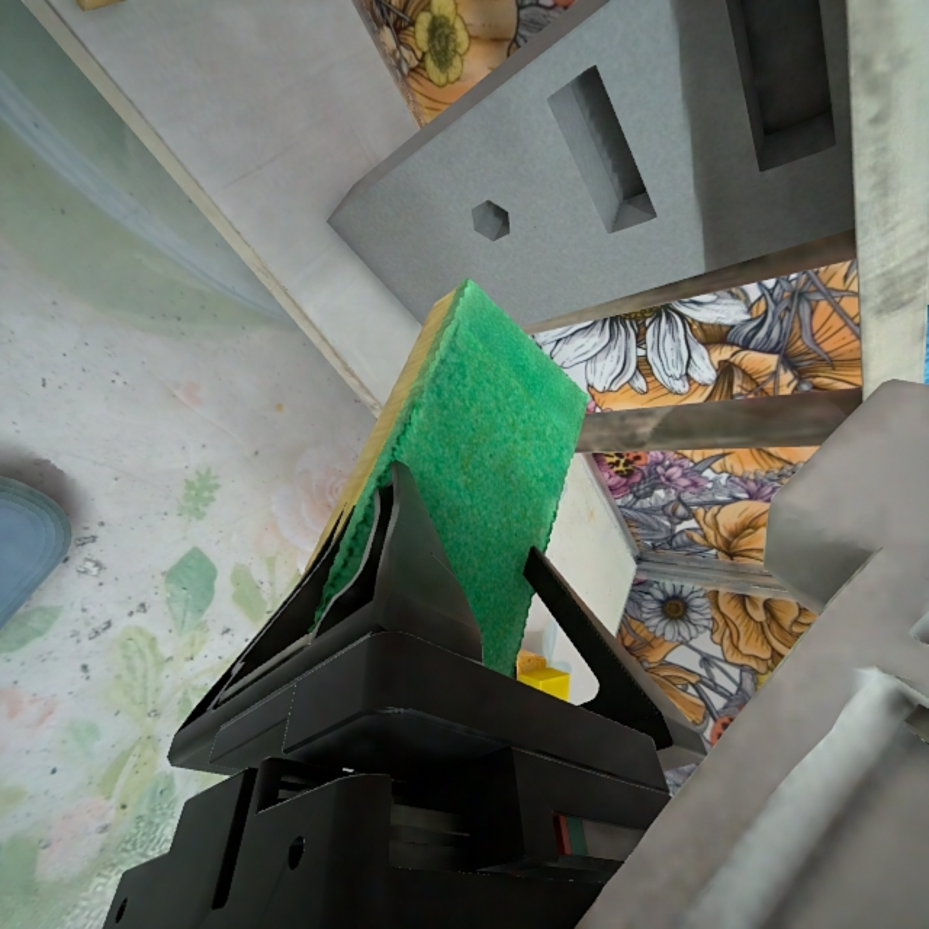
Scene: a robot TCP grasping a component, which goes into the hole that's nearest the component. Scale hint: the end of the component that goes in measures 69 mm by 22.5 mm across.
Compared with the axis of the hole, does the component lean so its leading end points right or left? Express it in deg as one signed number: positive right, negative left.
-1
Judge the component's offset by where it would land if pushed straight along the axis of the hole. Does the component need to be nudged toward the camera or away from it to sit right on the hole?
Toward it
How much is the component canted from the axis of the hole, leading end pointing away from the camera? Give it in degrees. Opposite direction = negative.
0
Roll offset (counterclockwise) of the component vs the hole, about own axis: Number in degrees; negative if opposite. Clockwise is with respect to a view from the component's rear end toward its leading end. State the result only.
9
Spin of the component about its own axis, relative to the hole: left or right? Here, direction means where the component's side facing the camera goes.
Left
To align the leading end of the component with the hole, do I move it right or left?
Right
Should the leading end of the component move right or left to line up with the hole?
Right
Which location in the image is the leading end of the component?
x=515, y=350
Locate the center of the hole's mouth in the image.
x=603, y=162
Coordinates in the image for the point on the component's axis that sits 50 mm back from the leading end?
x=473, y=461
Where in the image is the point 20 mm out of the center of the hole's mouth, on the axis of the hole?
x=593, y=188
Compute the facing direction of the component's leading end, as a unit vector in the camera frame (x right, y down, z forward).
[0.33, -0.86, 0.40]
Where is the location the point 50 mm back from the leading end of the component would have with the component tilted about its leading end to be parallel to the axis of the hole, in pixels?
x=470, y=460
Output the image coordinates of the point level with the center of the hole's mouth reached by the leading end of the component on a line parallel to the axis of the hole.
x=585, y=176
